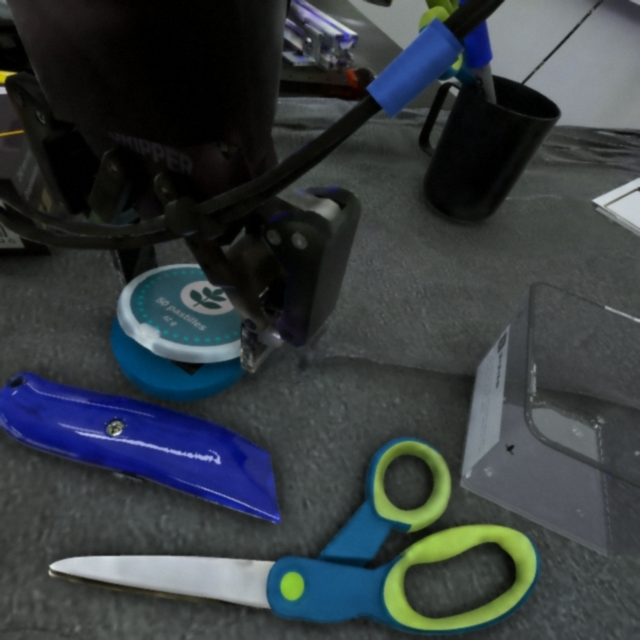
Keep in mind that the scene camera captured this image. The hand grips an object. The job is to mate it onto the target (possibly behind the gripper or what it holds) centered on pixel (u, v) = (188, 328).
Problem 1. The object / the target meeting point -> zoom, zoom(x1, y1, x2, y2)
zoom(40, 180, 390, 530)
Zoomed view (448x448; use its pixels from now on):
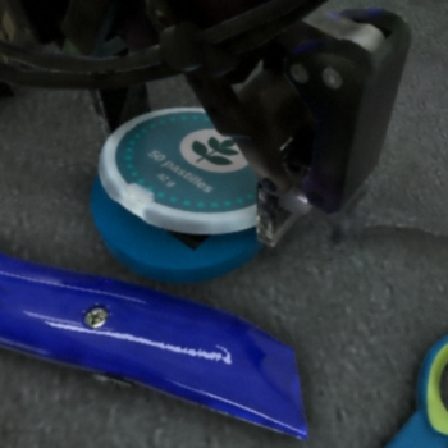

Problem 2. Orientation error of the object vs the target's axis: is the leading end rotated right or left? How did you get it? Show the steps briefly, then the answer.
Leading end at (203, 167)
10 mm back along its center line: (205, 148)
If it were straight, that would be at (202, 151)
The difference has a component of 3.0 px right
At about 2.57 px/mm, that's 3.0 / 2.57 = 1.2 mm
Its back end leans asin(1.2 / 10) = 7° that way, so its leading end points left
Final answer: Left

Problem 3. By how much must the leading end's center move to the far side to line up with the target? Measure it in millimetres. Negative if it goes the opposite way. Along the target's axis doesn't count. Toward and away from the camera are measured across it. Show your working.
Leading end at (203, 167), target at (189, 189)
Gap along the axis ≈ 13.6 mm
Pushed straight on, it lands at (204, 187)
Its miss has a component of 1.6 px to the far side
Scale that way ≈ 1.81 px/mm
Offset = 1.6 / 1.81 = 0.9 mm
Final answer: -0.9

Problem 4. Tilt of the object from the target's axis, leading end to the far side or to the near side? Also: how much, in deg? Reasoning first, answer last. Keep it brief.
If it were straight, the object would be seen about 40° from end-on
It's seen about 51° from end-on
Its back end leans 51 - 40 = 11° to the far side, so its leading end points to the near side
Final answer: 11 deg to the near side

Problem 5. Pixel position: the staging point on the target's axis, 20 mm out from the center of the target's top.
(187, 159)

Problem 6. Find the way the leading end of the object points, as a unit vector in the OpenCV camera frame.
[-0.26, 0.76, 0.60]

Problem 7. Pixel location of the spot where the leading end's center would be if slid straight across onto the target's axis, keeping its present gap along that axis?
(188, 169)
